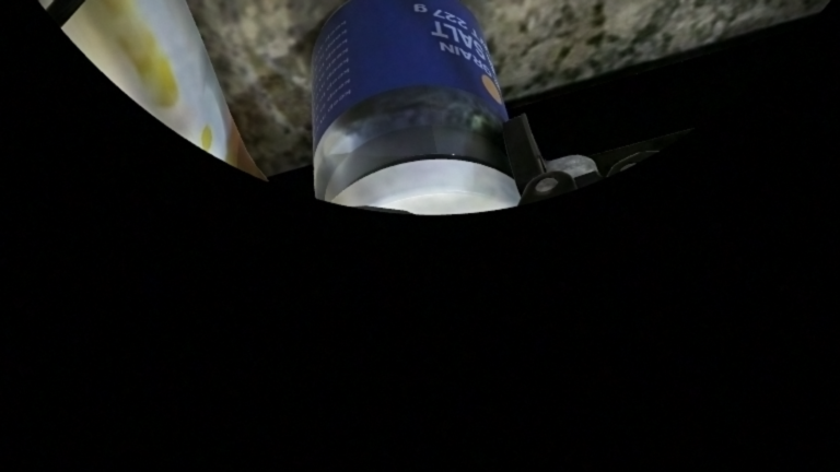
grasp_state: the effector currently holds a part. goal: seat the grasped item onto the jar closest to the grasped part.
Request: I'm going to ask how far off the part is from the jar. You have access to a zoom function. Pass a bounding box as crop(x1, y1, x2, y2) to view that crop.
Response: crop(180, 10, 600, 430)
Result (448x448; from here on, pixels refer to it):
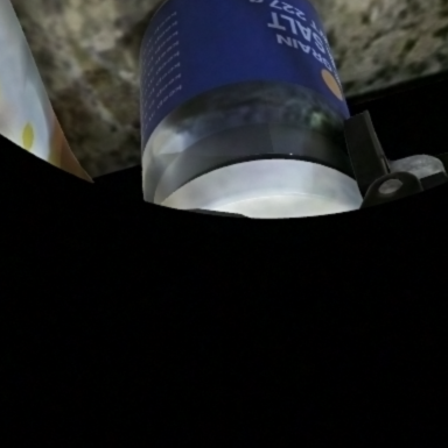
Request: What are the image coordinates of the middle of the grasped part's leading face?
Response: (263, 250)
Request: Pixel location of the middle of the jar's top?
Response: (262, 231)
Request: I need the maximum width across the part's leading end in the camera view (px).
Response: 244 px
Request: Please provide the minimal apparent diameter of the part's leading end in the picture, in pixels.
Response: 161 px
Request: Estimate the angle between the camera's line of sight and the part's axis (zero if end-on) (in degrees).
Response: 49°
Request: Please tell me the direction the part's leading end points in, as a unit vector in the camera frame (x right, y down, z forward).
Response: [-0.11, -0.73, 0.67]
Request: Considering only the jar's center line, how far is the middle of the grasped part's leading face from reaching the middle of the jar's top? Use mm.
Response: 6 mm
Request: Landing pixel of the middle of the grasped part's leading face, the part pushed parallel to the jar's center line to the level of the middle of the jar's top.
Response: (260, 233)
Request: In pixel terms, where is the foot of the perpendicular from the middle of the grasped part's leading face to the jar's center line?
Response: (265, 249)
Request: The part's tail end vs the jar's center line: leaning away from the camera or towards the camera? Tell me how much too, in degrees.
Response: Towards, 3°
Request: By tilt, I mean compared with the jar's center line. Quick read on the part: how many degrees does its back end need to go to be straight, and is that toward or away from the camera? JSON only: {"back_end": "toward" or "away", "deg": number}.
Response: {"back_end": "away", "deg": 3}
